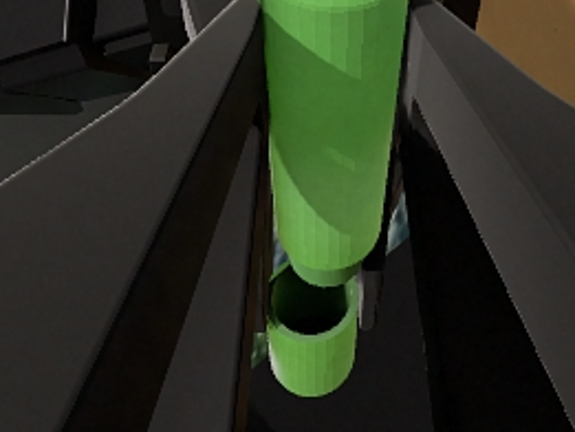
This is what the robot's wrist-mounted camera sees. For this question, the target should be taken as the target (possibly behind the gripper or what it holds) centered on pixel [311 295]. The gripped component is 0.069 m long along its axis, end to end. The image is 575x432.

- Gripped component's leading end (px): (327,249)
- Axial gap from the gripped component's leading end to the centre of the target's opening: 13 mm
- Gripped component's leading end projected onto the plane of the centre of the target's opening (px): (327,287)
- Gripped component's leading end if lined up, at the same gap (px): (311,257)
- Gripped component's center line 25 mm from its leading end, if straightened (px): (329,163)
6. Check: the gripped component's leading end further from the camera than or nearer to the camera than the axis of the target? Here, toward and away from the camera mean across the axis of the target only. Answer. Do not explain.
Further
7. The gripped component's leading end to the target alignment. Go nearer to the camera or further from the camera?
Nearer
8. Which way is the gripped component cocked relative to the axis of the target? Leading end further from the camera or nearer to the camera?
Further
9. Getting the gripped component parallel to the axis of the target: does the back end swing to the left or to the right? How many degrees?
0°
